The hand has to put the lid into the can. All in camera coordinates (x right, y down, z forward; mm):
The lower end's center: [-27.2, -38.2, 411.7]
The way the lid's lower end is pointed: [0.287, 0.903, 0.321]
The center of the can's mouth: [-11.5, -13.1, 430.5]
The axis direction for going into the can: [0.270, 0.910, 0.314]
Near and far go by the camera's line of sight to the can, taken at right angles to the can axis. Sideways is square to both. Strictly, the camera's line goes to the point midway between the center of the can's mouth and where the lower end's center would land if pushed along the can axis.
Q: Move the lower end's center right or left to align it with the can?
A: Right
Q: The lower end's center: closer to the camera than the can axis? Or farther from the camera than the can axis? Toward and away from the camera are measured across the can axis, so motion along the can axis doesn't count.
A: Closer
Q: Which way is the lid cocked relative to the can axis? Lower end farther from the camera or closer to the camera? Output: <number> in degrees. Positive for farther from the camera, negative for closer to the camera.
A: 0.4
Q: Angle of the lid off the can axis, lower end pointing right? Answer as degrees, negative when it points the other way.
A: 1.0
